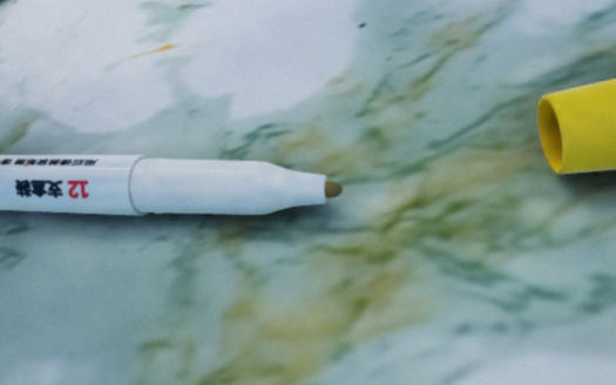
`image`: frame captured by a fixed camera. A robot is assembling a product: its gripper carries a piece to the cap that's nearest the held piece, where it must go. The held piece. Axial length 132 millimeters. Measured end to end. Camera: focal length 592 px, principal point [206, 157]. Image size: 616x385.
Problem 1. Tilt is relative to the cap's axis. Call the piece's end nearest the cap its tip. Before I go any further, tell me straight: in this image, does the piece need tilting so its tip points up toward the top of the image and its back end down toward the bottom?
Yes
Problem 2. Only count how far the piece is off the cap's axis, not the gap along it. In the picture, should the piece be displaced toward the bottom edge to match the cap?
No
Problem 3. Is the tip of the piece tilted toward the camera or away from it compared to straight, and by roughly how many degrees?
Toward the camera, 8°
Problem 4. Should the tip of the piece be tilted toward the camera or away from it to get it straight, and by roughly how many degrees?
Away from the camera, 8°
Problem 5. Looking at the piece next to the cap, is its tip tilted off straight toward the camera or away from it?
Its tip is tilted off toward the camera.
